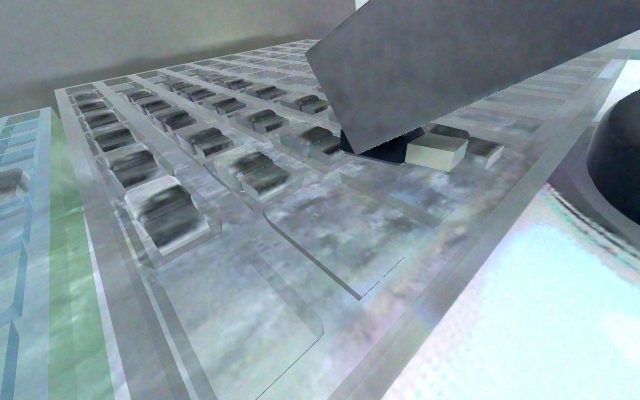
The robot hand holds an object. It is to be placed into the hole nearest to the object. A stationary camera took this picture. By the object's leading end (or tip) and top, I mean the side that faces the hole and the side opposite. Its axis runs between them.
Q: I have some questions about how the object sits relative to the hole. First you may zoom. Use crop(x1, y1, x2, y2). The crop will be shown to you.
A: crop(250, 40, 560, 350)
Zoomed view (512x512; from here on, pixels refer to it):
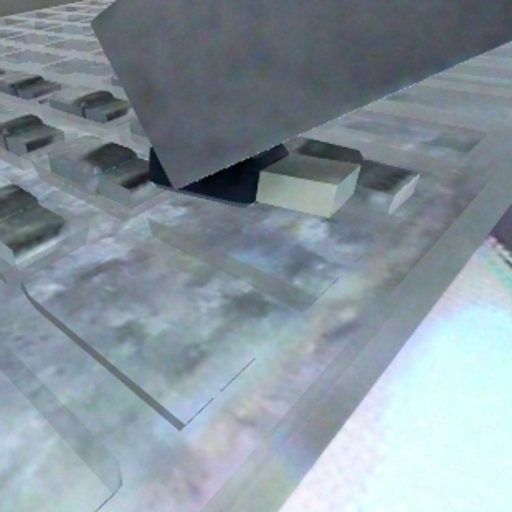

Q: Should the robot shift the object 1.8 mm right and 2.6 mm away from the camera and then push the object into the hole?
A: No. Tilt the object's top 10° toward the camera, pivoting on its leading end. Turn it 9° clockwise, as seen from its top. Then make that move, and push it straight in.

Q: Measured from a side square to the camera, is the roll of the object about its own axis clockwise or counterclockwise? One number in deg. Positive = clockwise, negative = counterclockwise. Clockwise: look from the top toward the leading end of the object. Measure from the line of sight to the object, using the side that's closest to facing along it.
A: 22

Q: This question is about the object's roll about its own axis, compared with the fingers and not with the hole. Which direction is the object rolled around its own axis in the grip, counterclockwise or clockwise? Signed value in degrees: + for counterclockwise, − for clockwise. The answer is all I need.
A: -18
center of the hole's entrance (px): (250, 224)
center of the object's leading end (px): (242, 193)
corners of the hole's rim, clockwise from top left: (139, 213), (207, 176), (380, 236), (317, 297)
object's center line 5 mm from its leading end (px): (247, 161)
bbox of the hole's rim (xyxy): [139, 176, 380, 297]
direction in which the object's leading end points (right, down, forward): [0.00, 0.88, 0.48]
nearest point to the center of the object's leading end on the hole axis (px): (255, 186)
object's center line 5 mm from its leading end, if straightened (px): (245, 163)
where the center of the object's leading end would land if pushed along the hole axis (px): (238, 231)
